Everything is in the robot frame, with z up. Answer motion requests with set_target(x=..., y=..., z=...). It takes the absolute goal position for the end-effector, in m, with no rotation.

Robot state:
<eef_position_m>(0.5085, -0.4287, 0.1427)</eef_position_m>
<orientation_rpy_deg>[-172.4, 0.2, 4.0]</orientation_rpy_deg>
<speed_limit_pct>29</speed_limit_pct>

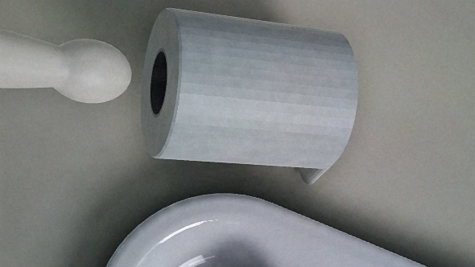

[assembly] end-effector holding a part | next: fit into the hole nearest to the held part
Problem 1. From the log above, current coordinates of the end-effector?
(0.5085, -0.4287, 0.1427)
